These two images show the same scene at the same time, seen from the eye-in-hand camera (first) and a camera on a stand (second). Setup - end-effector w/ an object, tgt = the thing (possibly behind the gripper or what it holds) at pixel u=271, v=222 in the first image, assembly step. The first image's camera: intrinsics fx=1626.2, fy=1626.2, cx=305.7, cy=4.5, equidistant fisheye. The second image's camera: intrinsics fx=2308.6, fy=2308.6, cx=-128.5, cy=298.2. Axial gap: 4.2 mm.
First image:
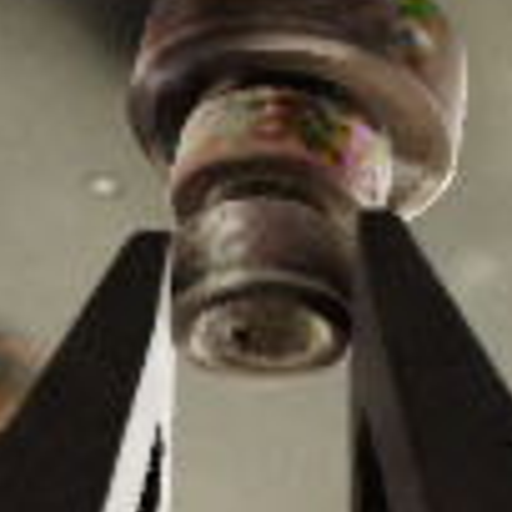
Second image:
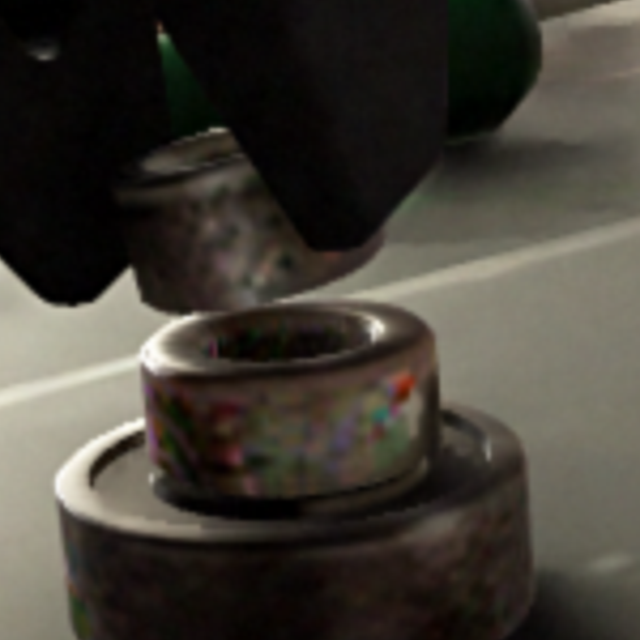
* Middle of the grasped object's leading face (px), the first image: (262, 250)
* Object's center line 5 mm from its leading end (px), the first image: (261, 299)
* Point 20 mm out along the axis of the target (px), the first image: (228, 424)
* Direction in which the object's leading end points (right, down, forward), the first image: [0.00, -0.72, 0.70]
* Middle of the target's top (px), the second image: (283, 333)
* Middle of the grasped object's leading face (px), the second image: (264, 278)
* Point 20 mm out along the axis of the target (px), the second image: (257, 26)
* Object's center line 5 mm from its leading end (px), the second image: (245, 203)
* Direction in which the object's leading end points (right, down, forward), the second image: [0.28, 0.95, 0.17]
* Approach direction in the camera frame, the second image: [0.13, 0.96, 0.24]
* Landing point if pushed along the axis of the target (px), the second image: (270, 342)
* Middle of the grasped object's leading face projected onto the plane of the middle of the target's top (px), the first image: (271, 209)

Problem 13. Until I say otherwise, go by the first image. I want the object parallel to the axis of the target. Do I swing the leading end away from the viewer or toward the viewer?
Toward

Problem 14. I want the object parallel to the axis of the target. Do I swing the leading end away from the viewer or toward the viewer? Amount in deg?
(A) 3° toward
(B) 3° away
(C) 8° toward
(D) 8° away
A

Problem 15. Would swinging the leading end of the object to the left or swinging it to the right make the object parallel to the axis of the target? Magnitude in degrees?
9° right

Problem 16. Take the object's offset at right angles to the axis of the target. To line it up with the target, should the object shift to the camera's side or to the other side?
the other side

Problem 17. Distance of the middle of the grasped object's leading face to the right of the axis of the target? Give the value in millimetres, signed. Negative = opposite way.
0

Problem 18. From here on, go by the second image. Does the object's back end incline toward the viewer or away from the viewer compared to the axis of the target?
Away
